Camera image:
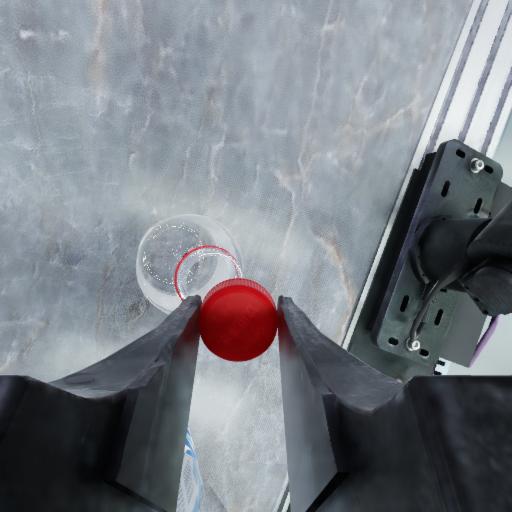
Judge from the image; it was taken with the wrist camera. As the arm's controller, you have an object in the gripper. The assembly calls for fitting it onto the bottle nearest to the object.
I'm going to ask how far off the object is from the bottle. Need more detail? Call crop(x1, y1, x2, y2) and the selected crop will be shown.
crop(130, 160, 350, 380)
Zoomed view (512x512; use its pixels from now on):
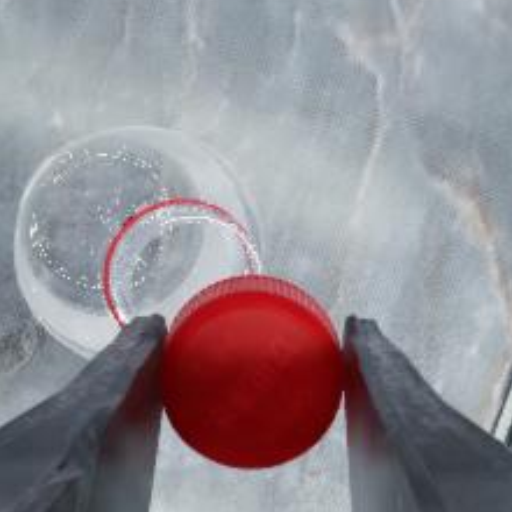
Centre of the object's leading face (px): [252, 362]
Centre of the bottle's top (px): [194, 285]
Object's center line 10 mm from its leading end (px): [251, 382]
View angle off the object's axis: 17.0°

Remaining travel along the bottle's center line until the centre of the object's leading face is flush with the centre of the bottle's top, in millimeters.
Can't tell exactly when looking along the axis: probably 0 to 16 mm. A side view would help.
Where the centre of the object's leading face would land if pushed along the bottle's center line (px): [236, 348]
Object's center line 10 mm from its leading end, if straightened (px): [268, 376]
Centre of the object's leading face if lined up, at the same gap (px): [206, 294]

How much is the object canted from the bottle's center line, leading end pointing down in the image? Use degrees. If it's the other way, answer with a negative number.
-4.5

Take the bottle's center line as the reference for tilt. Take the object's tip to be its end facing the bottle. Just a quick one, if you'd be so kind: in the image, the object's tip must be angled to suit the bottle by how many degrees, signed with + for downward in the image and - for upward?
+4.5°

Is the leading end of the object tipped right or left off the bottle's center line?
Right

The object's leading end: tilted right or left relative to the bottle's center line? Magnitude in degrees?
Right, 14.0°

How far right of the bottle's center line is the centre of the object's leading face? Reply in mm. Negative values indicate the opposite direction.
7

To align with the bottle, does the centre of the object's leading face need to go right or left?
Left

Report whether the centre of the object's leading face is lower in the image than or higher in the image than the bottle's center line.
Lower

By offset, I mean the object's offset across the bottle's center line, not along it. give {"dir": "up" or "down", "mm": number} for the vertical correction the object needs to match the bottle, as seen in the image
{"dir": "up", "mm": 11}
